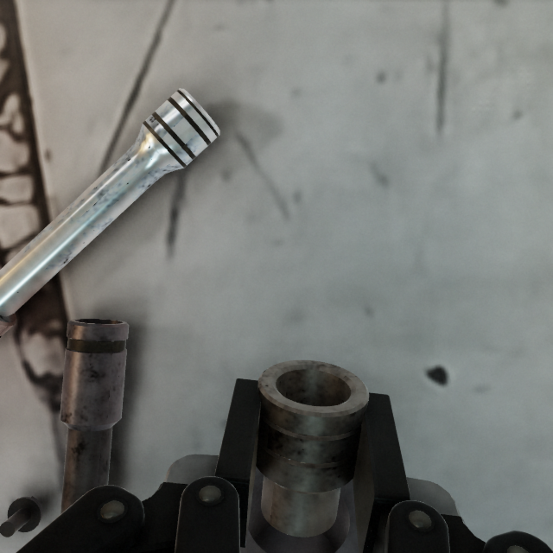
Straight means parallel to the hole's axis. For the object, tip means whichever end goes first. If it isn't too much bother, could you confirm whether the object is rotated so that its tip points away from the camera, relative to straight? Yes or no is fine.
No
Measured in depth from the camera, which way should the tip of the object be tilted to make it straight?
Away from the camera
